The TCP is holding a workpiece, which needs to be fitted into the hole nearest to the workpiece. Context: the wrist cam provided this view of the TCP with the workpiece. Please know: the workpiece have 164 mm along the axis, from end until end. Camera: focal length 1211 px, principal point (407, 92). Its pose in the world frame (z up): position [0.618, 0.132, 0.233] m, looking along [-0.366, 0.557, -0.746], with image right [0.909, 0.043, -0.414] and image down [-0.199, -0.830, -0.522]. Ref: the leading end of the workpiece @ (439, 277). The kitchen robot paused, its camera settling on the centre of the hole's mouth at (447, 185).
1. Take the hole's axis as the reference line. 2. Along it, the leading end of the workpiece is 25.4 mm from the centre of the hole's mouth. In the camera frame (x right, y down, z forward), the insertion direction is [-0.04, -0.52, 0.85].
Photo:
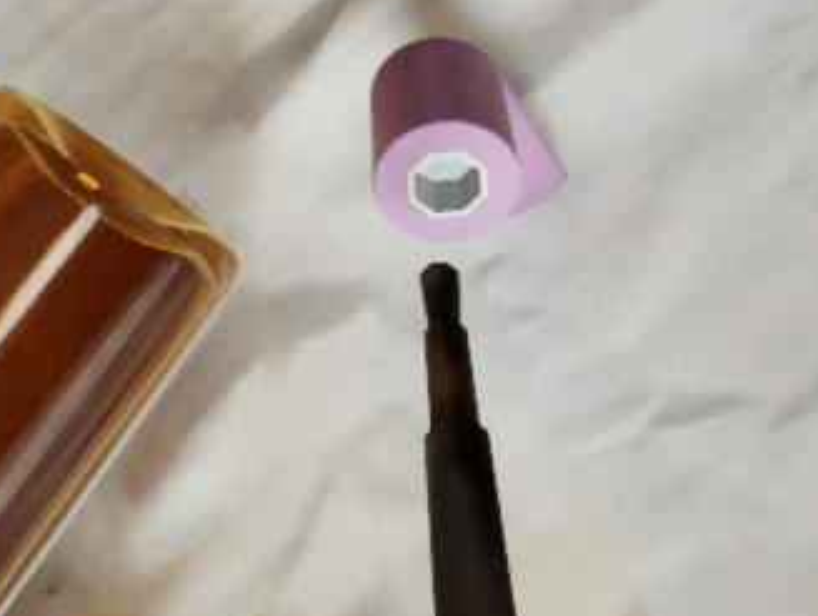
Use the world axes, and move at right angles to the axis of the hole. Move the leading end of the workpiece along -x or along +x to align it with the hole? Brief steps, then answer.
Move right ≈ 3.2 mm, along [0.93, 0.13, -0.34]
Move farther from the camera ≈ 0.0 mm, along [-0.26, -0.41, -0.87]
x: 3.2 × 0.93 + 0.0 × -0.26 = 3.0 mm
Final answer: +x
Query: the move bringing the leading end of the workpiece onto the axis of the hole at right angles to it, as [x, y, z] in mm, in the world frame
[3.0, 0.4, -1.0]
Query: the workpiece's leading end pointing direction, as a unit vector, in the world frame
[-0.31, 0.79, -0.54]
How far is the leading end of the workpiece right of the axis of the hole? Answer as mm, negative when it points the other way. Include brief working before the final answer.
Leading end at (439, 277), hole at (447, 185)
Gap along the axis ≈ 25.4 mm
Pushed straight in, it lands at (430, 187)
Its miss has a component of 17.5 px left
Scale that way ≈ 5.48 px/mm
Offset = 17.5 / 5.48 = 3.2 mm
Final answer: -3.2
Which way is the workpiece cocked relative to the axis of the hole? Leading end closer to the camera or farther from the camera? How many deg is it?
farther, 13°
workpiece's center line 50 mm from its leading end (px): (458, 459)
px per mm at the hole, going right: 5.5
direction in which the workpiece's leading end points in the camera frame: [-0.02, -0.31, 0.95]
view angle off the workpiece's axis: 27°
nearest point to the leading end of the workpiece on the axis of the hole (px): (458, 275)
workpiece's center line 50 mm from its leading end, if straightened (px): (465, 528)
